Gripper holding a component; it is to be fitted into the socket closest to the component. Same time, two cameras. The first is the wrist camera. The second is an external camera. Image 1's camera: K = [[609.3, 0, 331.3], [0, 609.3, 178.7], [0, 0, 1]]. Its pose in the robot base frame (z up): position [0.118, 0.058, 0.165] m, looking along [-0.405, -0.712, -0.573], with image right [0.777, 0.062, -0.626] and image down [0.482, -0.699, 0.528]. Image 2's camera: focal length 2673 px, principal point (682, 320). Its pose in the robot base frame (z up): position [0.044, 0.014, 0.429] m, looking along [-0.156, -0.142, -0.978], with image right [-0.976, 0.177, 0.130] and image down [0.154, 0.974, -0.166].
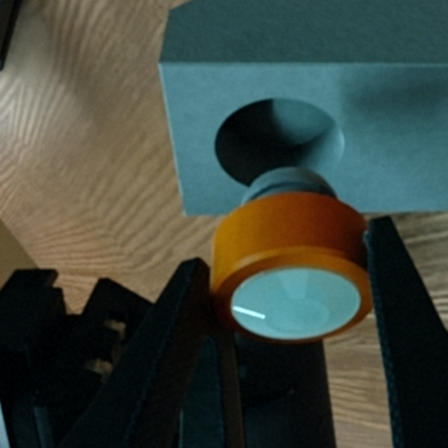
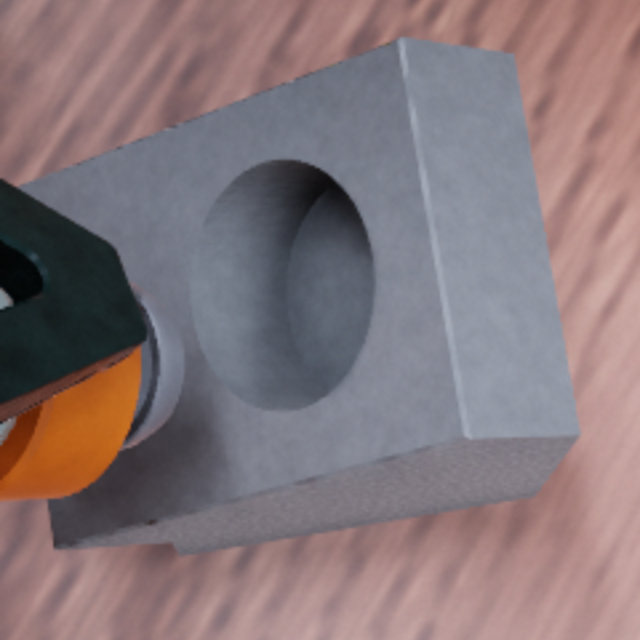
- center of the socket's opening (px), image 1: (279, 148)
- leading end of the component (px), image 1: (290, 195)
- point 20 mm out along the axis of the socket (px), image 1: (281, 206)
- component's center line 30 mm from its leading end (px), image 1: (297, 316)
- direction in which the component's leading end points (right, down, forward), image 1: [-0.09, -0.72, 0.69]
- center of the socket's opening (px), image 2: (280, 285)
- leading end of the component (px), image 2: (135, 364)
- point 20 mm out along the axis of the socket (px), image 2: (168, 281)
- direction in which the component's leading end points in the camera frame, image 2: [0.59, 0.02, 0.81]
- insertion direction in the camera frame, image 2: [0.58, 0.01, 0.82]
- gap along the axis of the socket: 26 mm
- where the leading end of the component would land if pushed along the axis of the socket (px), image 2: (283, 364)
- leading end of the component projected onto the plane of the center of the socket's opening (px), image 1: (286, 118)
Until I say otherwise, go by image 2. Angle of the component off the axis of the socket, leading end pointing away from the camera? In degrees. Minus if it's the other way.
-1
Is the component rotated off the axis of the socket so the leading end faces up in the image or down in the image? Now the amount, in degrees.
0°
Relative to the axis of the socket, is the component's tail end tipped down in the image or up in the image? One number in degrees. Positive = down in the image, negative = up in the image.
0
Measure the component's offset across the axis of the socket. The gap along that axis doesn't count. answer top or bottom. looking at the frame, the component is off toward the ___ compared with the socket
bottom
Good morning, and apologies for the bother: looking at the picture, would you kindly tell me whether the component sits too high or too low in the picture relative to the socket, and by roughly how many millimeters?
Too low, by 10 mm
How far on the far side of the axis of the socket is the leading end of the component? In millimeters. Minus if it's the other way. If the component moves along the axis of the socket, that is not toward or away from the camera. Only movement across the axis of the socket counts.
-1
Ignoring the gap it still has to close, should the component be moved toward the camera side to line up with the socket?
No
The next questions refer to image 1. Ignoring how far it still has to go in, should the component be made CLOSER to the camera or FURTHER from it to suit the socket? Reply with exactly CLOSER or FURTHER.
FURTHER
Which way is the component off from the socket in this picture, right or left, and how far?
Right, 2 mm
